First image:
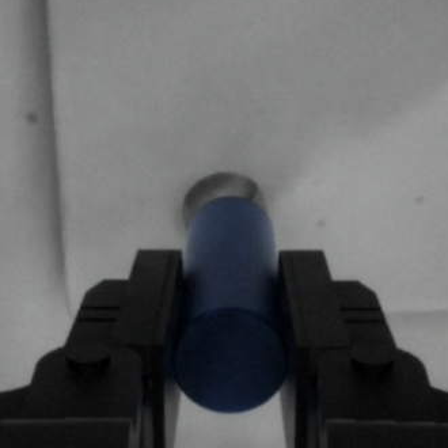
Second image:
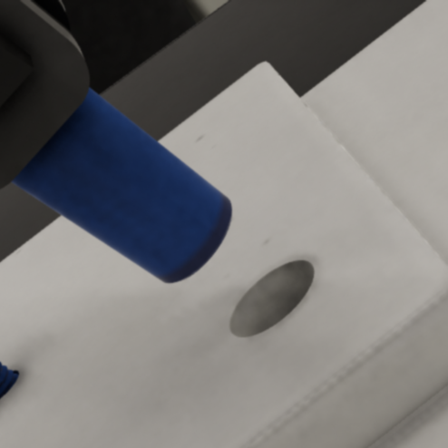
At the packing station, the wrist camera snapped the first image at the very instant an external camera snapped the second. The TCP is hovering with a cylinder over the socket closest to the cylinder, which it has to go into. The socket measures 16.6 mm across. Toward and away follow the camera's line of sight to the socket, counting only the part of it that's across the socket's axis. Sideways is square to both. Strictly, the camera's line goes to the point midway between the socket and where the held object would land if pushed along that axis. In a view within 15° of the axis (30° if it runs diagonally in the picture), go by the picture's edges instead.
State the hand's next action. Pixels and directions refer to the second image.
Tilt the cylinder's rear end 9 degrees right and 4 degrees away from the camera, pivoting on its leading end. Move the cylinder 1.9 mm right. Then push it straight in.
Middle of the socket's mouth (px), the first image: (224,211)
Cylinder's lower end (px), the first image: (230,236)
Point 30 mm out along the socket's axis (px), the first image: (239,291)
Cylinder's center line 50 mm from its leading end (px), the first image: (230,361)
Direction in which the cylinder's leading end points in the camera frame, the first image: [0.01, -0.28, 0.96]
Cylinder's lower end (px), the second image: (197,240)
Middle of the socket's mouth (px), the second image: (270,297)
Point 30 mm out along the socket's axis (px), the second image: (123,146)
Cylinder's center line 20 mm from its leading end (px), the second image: (71,149)
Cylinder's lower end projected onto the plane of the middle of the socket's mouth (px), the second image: (261,304)
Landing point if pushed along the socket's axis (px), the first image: (224,202)
